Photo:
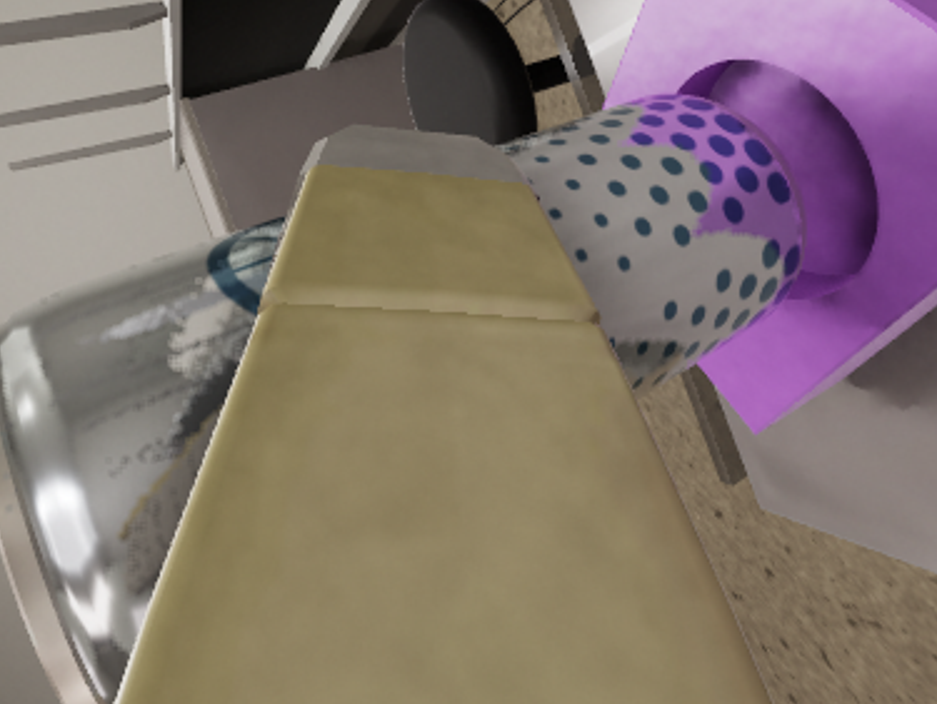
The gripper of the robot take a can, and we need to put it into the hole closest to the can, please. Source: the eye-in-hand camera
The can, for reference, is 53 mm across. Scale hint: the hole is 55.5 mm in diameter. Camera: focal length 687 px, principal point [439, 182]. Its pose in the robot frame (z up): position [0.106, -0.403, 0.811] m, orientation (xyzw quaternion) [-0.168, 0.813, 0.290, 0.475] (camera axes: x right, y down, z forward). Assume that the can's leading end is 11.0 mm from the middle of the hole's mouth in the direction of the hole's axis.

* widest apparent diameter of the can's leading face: 217 px
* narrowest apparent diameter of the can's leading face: 165 px

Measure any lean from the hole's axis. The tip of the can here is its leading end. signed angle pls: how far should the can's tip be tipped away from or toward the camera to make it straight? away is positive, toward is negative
-6°

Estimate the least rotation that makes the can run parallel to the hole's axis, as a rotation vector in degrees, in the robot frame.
[-5, 4, 0]
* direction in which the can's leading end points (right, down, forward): [0.83, -0.29, 0.48]
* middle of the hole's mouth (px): [752, 182]
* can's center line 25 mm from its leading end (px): [628, 238]
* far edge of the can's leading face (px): [642, 231]

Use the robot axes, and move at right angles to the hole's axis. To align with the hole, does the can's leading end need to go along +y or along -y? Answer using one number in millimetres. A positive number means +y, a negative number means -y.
-3
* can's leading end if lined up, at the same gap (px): [717, 197]

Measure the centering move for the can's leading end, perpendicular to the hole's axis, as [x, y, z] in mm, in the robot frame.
[-1.9, -2.5, 0.0]
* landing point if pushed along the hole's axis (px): [743, 186]

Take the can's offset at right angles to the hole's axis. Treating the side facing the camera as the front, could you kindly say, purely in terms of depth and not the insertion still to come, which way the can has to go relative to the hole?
Toward the front

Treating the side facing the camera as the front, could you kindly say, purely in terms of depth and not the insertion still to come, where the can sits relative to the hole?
Behind it
